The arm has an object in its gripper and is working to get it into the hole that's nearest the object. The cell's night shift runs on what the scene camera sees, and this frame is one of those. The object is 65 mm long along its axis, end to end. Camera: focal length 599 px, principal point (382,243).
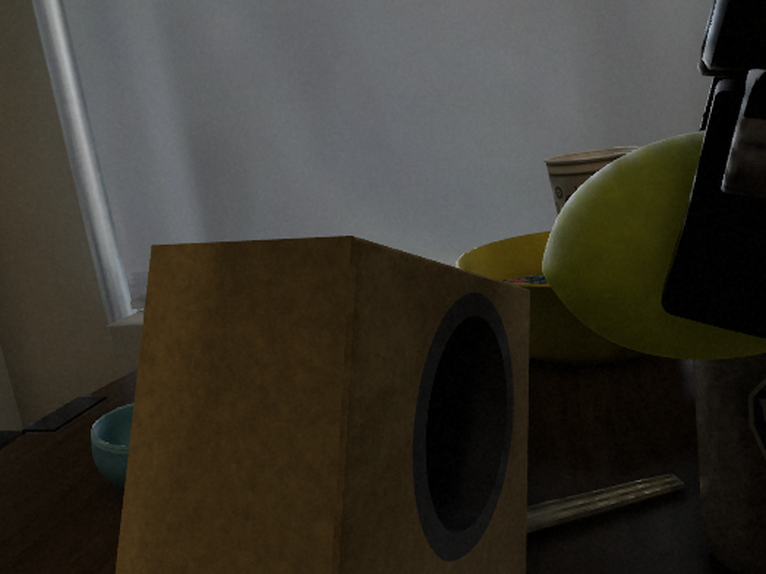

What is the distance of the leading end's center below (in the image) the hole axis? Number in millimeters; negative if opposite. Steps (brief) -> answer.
Leading end at (543,269), hole at (472,420)
Gap along the axis ≈ 15.8 mm
Pushed straight in, it lands at (478,270)
Its miss has a component of 150.2 px up in the image
Scale that way ≈ 4.29 px/mm
Offset = 150.2 / 4.29 = 35.0 mm
=> -35.0
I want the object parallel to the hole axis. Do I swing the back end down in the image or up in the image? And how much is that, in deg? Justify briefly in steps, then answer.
Leading end at (543,269)
20 mm back along its center line: (636,256)
If it were straight, that would be at (638,268)
The difference has a component of 11.2 px up in the image
At about 4.71 px/mm, that's 11.2 / 4.71 = 2.4 mm
Its back end leans asin(2.4 / 20) = 7° that way, so its leading end points down in the image
=> down, 7°
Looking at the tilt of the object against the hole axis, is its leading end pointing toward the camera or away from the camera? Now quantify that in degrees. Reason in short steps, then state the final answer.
If it were straight, the object would be seen about 74° from end-on
It's seen about 72° from end-on
Its back end leans 74 - 72 = 2° toward the camera, so its leading end points away from the camera
=> away, 2°
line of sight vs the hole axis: 68°
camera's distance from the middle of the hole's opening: 14.6 cm
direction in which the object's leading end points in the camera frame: [-0.83, 0.16, 0.53]
